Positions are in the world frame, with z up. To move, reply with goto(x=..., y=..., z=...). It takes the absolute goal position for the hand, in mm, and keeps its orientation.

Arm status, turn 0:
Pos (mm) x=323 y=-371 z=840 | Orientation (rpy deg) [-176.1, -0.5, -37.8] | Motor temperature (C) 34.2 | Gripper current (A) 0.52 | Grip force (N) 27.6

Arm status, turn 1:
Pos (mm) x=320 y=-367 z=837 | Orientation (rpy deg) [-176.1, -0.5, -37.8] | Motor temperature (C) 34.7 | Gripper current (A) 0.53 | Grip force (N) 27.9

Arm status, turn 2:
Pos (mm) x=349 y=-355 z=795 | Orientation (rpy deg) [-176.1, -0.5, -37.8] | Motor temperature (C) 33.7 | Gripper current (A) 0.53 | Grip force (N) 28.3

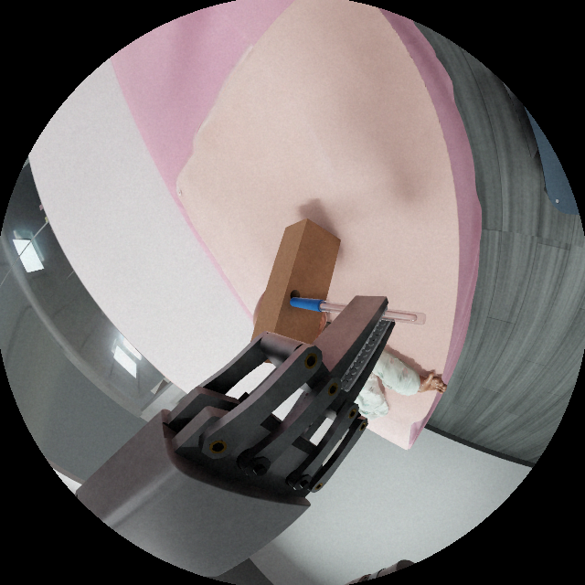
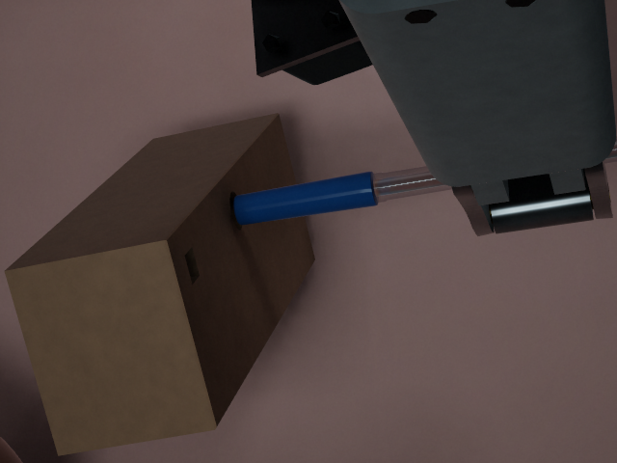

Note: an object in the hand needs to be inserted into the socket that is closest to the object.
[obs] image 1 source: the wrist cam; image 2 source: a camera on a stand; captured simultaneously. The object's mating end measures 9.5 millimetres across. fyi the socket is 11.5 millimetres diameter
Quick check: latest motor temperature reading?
33.7 C
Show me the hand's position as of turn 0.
x=323 y=-371 z=840
